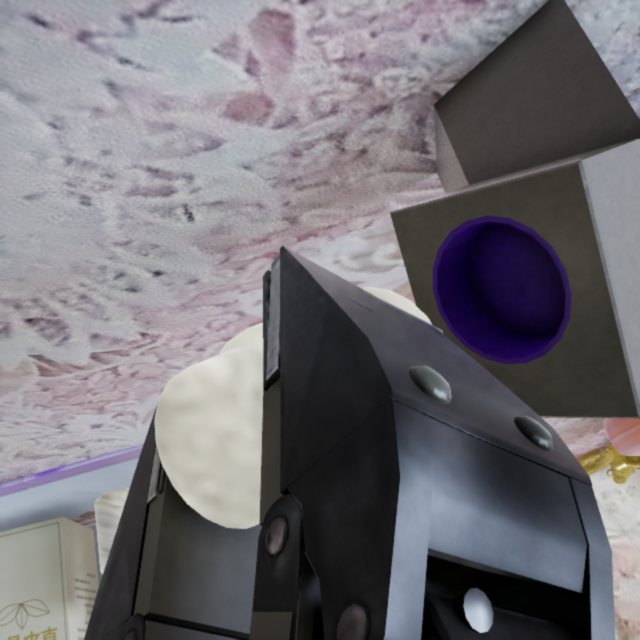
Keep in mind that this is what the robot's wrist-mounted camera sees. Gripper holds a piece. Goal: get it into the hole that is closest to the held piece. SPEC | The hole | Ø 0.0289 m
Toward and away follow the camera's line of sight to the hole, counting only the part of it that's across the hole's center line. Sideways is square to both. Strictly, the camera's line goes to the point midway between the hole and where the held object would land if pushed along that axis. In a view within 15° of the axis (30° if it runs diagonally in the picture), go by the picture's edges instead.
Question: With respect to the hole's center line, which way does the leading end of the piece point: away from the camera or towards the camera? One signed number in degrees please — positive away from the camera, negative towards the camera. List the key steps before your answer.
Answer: If it were straight, the piece would be seen about 45° from end-on
It's seen about 34° from end-on
Its back end leans 45 - 34 = 11° towards the camera, so its leading end points away from the camera
Answer: +11
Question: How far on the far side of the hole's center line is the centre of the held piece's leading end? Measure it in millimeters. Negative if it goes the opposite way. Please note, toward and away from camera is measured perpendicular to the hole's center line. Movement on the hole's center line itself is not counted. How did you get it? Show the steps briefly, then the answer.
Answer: Leading end at (381, 357), hole at (496, 292)
Gap along the axis ≈ 34.8 mm
Pushed straight in, it lands at (484, 299)
Its miss has a component of 14.6 px away from the camera
Scale that way ≈ 4.07 px/mm
Offset = 14.6 / 4.07 = 3.6 mm
Answer: +3.6
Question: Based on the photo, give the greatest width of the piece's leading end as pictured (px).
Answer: 147 px
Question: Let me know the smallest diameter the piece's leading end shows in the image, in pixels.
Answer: 121 px
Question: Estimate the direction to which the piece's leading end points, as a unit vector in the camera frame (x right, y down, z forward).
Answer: [0.56, -0.23, 0.79]
